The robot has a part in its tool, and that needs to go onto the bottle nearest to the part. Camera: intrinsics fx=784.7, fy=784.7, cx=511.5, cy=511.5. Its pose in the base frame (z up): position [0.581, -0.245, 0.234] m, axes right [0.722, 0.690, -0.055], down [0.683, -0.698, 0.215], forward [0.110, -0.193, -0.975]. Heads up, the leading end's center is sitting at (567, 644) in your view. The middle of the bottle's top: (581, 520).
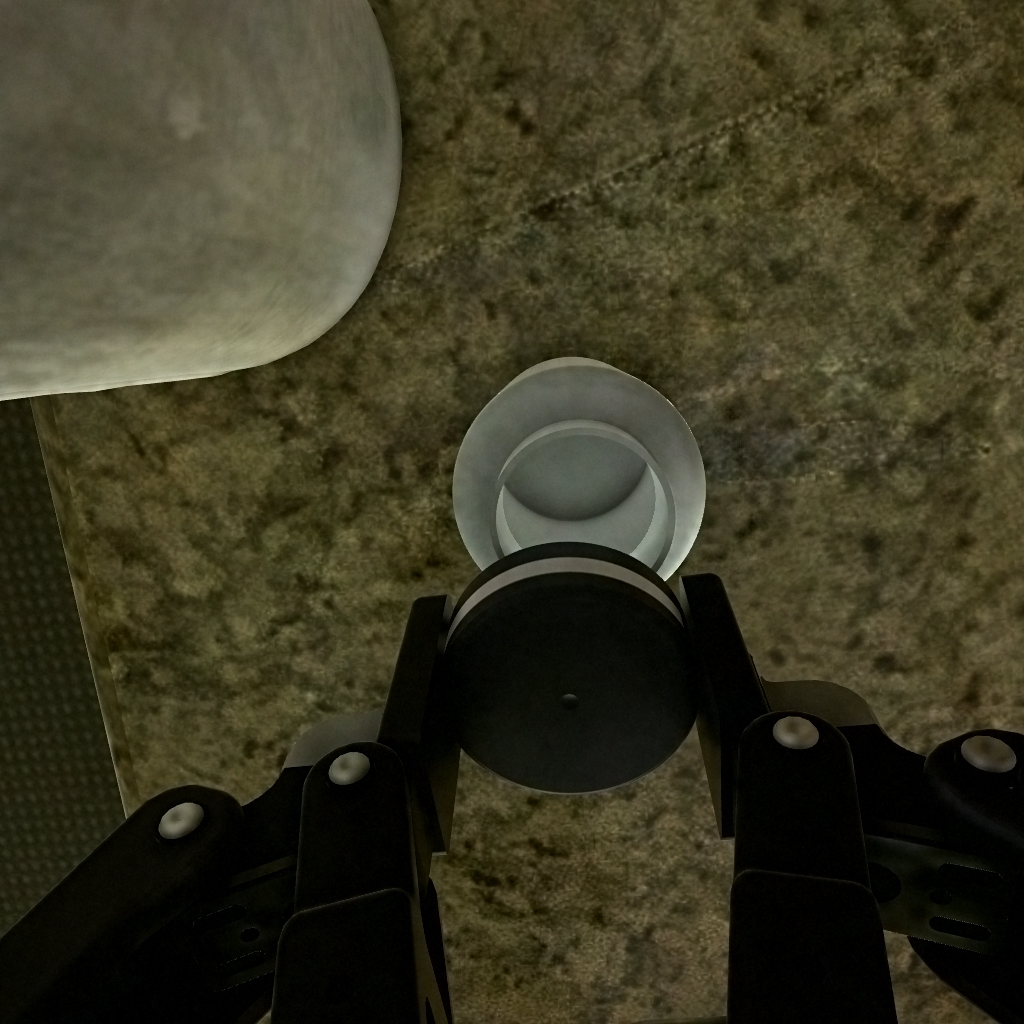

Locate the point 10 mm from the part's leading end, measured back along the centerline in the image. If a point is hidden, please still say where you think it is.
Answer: (568, 683)
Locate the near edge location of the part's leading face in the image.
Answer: (558, 539)
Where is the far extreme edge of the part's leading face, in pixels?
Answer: (574, 736)
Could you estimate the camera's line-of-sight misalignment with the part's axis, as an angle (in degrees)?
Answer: 36
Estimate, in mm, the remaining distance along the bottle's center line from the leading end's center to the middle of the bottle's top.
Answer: Can't tell exactly from nearly end-on: about 0 to 9 mm. A side view would help.
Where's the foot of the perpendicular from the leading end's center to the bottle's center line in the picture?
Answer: (582, 530)
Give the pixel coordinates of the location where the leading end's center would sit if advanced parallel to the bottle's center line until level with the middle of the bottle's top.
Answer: (566, 629)
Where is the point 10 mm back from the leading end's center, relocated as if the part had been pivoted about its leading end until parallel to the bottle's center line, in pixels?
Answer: (567, 669)
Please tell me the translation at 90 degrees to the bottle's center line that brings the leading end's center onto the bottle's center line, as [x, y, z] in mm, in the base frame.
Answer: [-11.9, 15.7, 0.0]
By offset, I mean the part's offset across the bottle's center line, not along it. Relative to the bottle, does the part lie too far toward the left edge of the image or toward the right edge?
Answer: It lies too far toward the left edge.
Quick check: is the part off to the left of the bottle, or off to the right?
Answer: It's off to the left.
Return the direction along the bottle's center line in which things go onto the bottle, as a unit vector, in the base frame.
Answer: [0.00, 0.00, -1.00]
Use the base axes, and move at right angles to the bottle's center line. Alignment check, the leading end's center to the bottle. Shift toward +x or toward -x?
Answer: -x
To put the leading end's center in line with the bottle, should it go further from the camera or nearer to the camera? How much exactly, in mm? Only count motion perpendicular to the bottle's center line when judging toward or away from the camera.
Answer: 19 mm nearer
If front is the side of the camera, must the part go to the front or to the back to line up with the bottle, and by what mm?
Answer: To the front, 19 mm.
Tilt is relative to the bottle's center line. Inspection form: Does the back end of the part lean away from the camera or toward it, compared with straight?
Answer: The back end leans 14° away from the camera.
